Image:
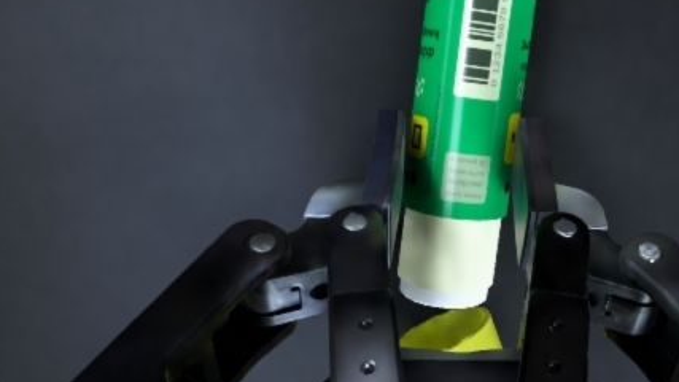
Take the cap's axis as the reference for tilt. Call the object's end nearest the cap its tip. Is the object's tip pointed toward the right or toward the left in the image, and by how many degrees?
Toward the left, 27°
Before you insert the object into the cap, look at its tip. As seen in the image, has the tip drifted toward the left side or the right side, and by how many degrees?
The left side, 27 degrees
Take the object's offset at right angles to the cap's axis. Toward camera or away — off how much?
5.1 mm toward the camera.
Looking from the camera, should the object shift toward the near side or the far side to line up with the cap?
Far side
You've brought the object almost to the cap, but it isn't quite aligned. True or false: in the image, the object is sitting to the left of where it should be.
False
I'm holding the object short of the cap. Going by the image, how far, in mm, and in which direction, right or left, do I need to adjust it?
4.6 mm, left
